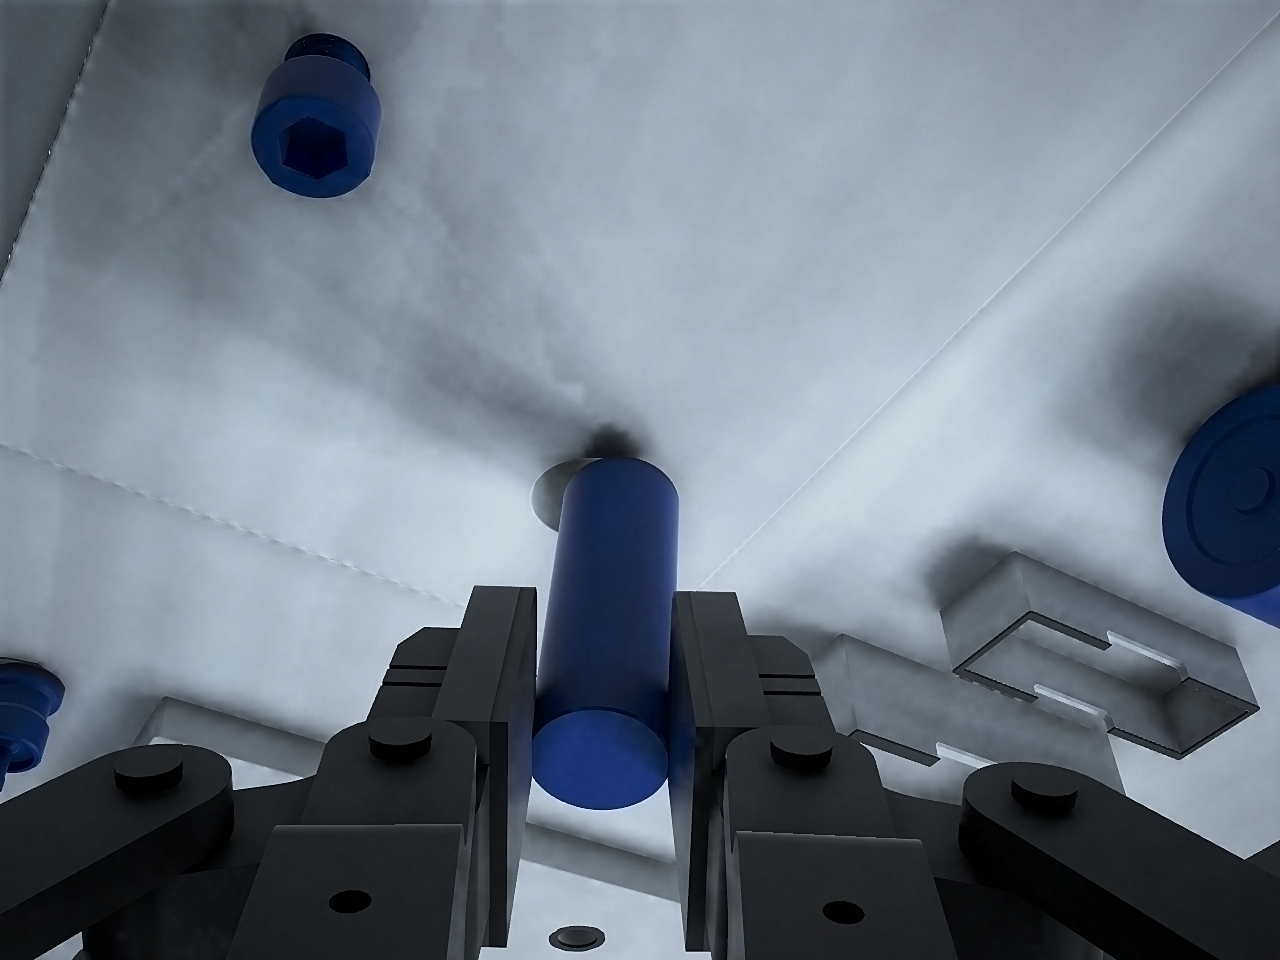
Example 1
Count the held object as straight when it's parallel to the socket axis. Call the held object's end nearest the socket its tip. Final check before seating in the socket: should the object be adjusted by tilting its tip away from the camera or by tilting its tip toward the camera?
It should be adjusted by tilting its tip 12° toward the camera.

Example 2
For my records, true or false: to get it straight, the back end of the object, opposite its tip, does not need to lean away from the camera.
False

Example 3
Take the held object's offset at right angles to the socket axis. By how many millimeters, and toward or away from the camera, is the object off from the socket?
4.7 mm toward the camera.

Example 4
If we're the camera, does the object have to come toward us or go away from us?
away from us

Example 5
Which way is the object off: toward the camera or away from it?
Toward the camera, 4.7 mm.

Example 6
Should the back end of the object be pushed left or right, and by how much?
Right, 4°

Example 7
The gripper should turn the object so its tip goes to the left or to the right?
So the tip goes to the left.

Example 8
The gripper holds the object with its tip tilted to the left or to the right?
The tip is tilted to the right.

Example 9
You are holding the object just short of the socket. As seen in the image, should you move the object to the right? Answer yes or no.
No
